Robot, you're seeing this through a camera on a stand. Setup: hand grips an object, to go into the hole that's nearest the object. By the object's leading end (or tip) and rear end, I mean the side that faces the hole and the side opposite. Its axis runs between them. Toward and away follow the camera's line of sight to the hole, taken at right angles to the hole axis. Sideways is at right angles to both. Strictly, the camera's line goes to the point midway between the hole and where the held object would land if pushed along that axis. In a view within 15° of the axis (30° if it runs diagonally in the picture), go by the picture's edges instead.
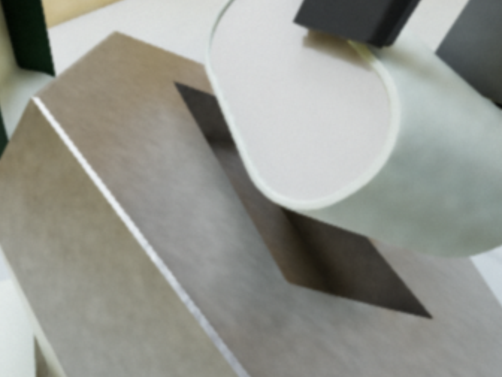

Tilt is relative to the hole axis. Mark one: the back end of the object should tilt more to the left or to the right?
left
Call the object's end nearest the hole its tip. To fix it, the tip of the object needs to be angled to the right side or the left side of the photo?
It needs to be angled to the right side.
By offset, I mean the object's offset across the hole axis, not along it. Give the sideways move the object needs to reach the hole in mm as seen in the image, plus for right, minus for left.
+5.0 mm
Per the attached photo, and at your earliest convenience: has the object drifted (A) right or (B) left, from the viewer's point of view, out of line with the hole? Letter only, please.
B
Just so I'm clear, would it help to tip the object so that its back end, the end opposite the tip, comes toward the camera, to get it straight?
No
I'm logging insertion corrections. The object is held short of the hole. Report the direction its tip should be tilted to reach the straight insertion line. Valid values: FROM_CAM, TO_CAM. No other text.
TO_CAM
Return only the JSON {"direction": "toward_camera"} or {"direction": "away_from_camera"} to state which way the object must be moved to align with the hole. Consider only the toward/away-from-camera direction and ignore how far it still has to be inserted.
{"direction": "toward_camera"}
